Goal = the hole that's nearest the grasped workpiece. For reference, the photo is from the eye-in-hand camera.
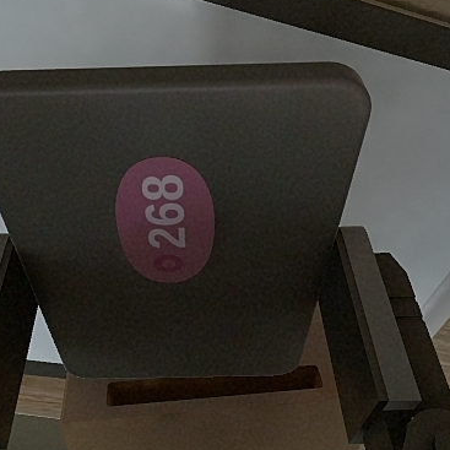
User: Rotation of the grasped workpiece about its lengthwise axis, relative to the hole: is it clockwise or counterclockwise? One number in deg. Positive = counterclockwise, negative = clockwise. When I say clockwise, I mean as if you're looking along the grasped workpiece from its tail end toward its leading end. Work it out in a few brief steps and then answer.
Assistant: Across its leading end, its midline runs from (80, 370) to (286, 365)
Matched to the hole, that would run from (79, 376) to (285, 359)
So it's rolled about 4° clockwise
Final answer: -4
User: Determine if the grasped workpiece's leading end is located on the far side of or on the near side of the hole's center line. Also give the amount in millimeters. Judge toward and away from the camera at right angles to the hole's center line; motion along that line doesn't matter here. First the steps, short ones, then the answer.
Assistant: Leading end at (183, 367), hole at (214, 385)
Gap along the axis ≈ 14.5 mm
Pushed straight in, it lands at (185, 396)
Its miss has a component of 10.5 px to the near side
Scale that way ≈ 2.93 px/mm
Offset = 10.5 / 2.93 = 3.6 mm
Final answer: 3.6 mm to the near side
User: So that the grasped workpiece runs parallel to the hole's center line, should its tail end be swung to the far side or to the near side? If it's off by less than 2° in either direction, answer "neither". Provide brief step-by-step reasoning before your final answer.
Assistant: Leading end at (183, 367)
50 mm back along its center line: (175, 263)
If it were straight, that would be at (173, 236)
The difference has a component of 24.0 px to the near side
At about 2.98 px/mm, that's 24.0 / 2.98 = 8.1 mm
Its tail end leans asin(8.1 / 50) = 9° that way, so its leading end points to the far side
Final answer: Far side
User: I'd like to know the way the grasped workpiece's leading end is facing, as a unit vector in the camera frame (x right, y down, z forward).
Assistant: [0.03, 0.72, 0.70]
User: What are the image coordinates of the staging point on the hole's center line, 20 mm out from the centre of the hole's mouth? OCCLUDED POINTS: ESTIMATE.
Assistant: (213, 344)
